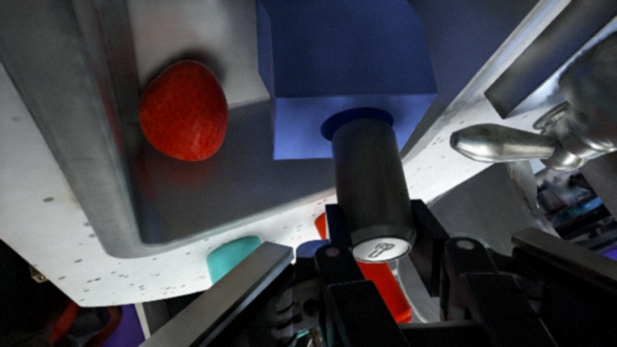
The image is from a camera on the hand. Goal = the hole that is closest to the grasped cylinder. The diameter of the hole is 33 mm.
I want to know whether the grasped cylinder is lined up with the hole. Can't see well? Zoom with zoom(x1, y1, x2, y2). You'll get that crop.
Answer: zoom(240, 77, 510, 347)
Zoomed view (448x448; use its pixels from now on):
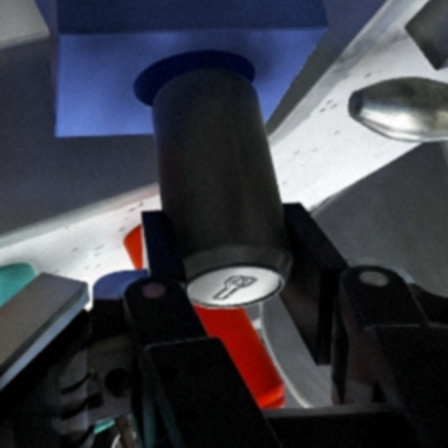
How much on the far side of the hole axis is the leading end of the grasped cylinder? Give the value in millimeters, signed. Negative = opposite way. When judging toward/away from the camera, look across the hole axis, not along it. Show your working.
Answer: Leading end at (203, 101), hole at (193, 83)
Gap along the axis ≈ 5.2 mm
Pushed straight in, it lands at (201, 84)
Its miss has a component of 2.9 px to the far side
Scale that way ≈ 1.75 px/mm
Offset = 2.9 / 1.75 = 1.7 mm
=> 1.7
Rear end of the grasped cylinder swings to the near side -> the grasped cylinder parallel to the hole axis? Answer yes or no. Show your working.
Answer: If it were straight, the grasped cylinder would be seen about 63° from end-on
It's seen about 51° from end-on
Its rear end leans 63 - 51 = 12° to the near side, so its leading end points to the far side
=> no
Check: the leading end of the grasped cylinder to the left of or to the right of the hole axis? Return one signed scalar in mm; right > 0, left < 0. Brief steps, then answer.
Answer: Leading end at (203, 101), hole at (193, 83)
Gap along the axis ≈ 5.2 mm
Pushed straight in, it lands at (201, 84)
Its miss has a component of 6.9 px right
Scale that way ≈ 3.72 px/mm
Offset = 6.9 / 3.72 = 1.9 mm
=> 1.9
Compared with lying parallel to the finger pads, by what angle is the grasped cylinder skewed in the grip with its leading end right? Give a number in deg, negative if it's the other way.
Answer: 0
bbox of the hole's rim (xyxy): [133, 50, 255, 110]
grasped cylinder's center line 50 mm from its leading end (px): (231, 271)
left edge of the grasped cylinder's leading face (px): (152, 109)
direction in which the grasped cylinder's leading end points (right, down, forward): [-0.05, -0.82, 0.57]
